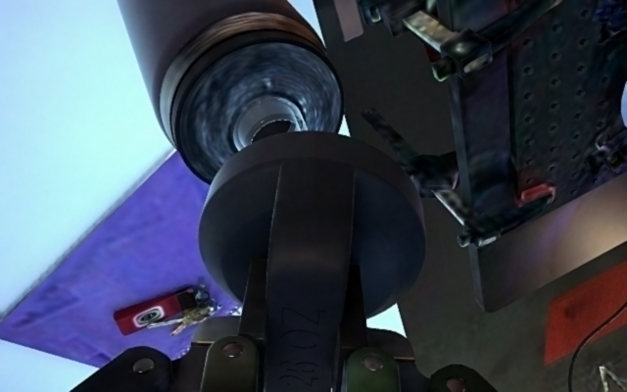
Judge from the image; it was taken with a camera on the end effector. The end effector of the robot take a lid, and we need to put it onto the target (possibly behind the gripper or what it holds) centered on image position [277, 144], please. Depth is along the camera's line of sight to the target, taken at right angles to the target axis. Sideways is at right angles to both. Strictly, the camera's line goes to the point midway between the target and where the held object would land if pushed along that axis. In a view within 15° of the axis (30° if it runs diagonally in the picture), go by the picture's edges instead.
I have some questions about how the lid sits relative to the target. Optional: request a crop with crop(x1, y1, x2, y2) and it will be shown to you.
crop(140, 2, 530, 392)
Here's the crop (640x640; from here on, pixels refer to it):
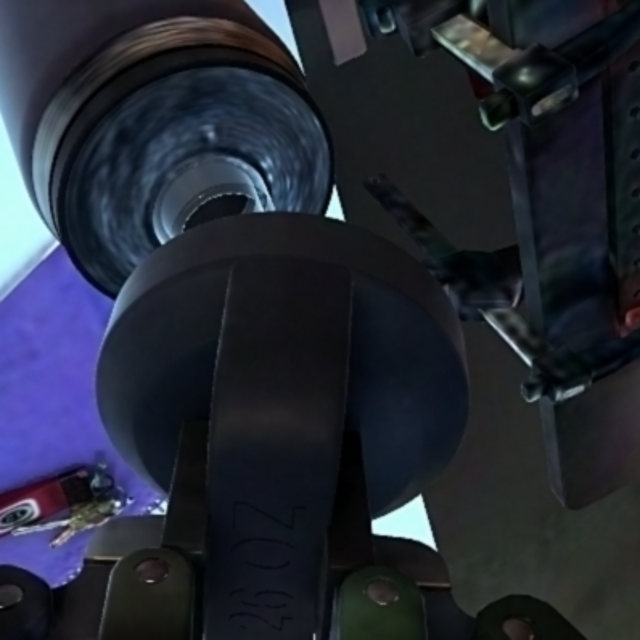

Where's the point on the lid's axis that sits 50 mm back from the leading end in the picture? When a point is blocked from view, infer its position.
(265, 554)

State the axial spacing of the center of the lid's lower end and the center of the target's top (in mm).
47 mm

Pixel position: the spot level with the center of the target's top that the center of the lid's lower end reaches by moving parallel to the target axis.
(215, 241)

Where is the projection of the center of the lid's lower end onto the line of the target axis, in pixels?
(297, 353)

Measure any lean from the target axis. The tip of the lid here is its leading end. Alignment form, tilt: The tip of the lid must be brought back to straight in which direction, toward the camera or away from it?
The tip must be brought back 12.0° toward the camera.

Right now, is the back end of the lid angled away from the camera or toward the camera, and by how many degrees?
Toward the camera, 12.0 degrees

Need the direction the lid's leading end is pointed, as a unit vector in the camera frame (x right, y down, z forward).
[0.07, -0.62, 0.78]

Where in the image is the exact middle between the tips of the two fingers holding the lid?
(270, 472)

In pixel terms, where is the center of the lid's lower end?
(285, 361)

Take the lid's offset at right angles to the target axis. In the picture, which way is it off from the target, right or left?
left

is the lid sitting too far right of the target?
no

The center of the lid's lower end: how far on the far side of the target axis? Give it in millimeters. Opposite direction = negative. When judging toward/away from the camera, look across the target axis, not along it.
0

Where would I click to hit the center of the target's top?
(225, 234)
